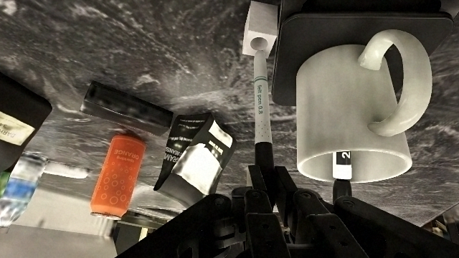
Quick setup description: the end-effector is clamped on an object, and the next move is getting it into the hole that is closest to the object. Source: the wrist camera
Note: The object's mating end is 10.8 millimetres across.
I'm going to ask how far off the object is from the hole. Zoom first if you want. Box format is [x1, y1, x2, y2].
[200, 0, 300, 100]
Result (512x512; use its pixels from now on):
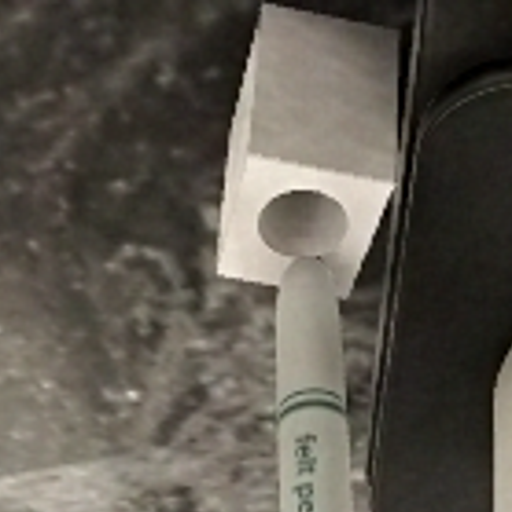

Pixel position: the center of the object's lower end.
(305, 267)

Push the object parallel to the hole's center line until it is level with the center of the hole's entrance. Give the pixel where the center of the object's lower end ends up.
(305, 262)

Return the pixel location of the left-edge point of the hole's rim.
(257, 223)

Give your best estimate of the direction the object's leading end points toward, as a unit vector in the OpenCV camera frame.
[0.02, -0.90, 0.44]

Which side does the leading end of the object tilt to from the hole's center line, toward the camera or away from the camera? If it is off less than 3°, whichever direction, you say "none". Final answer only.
none

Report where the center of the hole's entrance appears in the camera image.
(302, 225)

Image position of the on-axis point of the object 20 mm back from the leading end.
(309, 361)

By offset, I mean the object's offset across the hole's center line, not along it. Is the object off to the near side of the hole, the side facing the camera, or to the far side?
far

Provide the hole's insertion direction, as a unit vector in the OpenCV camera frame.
[0.10, -0.89, 0.45]

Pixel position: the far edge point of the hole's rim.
(300, 258)

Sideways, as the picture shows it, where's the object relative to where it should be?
Too far right

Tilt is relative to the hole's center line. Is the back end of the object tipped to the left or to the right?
right

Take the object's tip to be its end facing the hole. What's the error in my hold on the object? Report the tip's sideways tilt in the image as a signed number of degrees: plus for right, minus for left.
-5°
